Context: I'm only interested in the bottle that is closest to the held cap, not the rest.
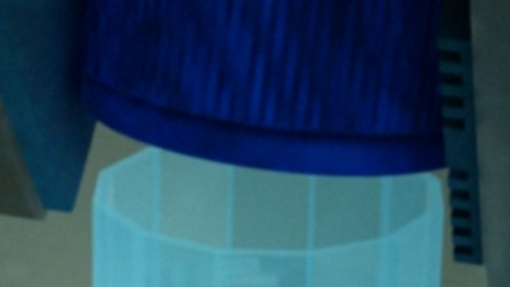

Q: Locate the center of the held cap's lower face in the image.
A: (279, 123)
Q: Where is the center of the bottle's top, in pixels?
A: (268, 191)
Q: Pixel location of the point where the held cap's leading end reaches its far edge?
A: (278, 78)
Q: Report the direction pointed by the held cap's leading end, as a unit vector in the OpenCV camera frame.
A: [-0.10, 0.93, 0.34]
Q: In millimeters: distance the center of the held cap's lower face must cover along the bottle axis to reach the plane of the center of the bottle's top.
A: 6 mm
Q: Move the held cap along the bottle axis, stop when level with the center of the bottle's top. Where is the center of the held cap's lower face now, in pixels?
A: (277, 174)
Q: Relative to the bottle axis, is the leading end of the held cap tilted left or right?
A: Left
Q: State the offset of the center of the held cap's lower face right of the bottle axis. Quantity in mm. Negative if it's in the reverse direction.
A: 1
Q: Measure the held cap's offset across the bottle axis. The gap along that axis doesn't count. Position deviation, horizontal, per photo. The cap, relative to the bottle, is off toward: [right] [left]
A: Right
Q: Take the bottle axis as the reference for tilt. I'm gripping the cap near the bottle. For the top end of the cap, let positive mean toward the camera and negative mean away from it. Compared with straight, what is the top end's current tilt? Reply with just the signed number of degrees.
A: -5
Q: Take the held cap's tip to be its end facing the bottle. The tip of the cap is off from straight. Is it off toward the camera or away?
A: toward
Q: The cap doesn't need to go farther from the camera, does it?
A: No, it doesn't.
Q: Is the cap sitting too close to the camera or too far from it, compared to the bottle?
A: Too far
